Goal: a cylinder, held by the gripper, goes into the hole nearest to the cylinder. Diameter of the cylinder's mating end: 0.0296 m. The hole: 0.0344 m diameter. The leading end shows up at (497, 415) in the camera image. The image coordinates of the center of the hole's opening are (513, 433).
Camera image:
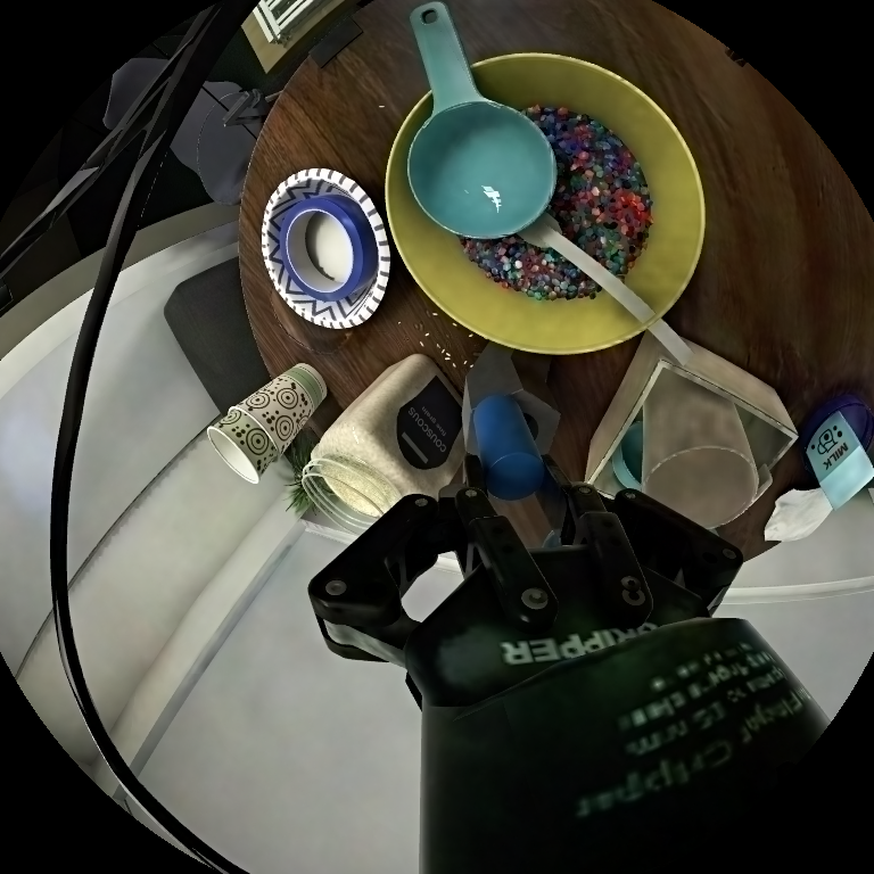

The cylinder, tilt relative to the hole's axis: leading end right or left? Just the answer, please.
Left
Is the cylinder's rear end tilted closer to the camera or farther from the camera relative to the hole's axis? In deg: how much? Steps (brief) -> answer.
If it were straight, the cylinder would be seen about 38° from end-on
It's seen about 31° from end-on
Its rear end leans 38 - 31 = 7° closer to the camera, so its leading end points farther from the camera
Answer: 7 deg closer
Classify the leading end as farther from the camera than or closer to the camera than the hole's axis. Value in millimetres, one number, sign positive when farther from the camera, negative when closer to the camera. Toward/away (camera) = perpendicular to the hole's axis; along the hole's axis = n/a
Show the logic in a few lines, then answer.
Leading end at (497, 415), hole at (513, 433)
Gap along the axis ≈ 1.9 mm
Pushed straight in, it lands at (496, 414)
Its miss has a component of 22.8 px closer to the camera
Scale that way ≈ 1.22 px/mm
Offset = 22.8 / 1.22 = 18.7 mm
Answer: -18.7
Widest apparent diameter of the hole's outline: 53 px
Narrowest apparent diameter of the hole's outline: 40 px
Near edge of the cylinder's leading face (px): (491, 395)
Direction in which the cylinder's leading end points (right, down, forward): [0.00, -0.54, 0.84]
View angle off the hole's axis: 41 deg
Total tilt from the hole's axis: 7 deg
